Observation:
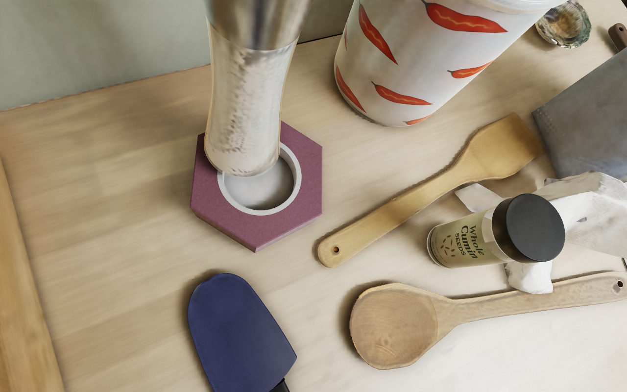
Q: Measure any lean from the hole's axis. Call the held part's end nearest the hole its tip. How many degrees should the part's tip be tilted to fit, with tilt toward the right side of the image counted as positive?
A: 3°

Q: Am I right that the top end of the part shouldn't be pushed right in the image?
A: Yes

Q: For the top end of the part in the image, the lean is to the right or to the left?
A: right

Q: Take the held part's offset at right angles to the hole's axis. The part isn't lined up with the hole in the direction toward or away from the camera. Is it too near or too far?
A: Too far

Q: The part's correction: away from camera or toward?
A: Toward the camera.

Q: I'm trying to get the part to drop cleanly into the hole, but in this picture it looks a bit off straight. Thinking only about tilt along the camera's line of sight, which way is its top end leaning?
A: Away from the camera

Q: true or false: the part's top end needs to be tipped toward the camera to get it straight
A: true

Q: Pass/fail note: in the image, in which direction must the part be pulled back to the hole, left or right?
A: Right

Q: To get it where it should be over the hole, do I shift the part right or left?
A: right
